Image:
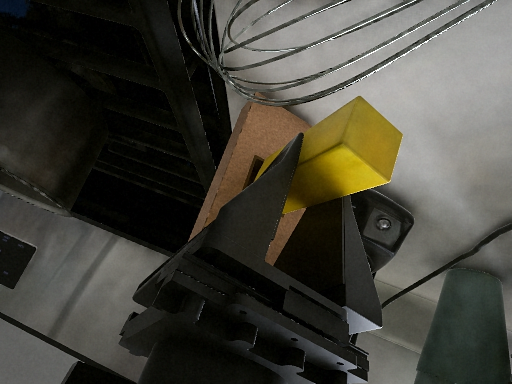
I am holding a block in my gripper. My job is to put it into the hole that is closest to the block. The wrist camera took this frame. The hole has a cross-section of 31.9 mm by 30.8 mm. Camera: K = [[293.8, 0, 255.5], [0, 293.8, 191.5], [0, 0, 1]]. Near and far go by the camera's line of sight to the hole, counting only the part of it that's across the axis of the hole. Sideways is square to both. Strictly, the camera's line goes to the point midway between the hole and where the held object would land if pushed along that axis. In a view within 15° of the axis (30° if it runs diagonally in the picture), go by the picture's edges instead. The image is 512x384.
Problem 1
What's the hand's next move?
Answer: Turn the block 8 degrees counterclockwise, as seen from its rear end. Shift the block 1.6 mm up in the image and 9.3 mm away from the camera. Then push it straight in.

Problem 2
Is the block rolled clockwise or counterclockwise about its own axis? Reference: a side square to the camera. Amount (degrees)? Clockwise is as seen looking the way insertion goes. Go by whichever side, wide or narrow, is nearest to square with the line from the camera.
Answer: counterclockwise, 34 degrees

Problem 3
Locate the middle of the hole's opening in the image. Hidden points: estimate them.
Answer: (269, 186)

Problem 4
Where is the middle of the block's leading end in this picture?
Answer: (274, 186)

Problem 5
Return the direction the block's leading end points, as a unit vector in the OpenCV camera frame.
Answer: [-0.45, 0.22, 0.87]

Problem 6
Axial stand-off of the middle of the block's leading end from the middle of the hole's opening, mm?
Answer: 20.3 mm

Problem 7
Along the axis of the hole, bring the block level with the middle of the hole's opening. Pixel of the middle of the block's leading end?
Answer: (260, 193)
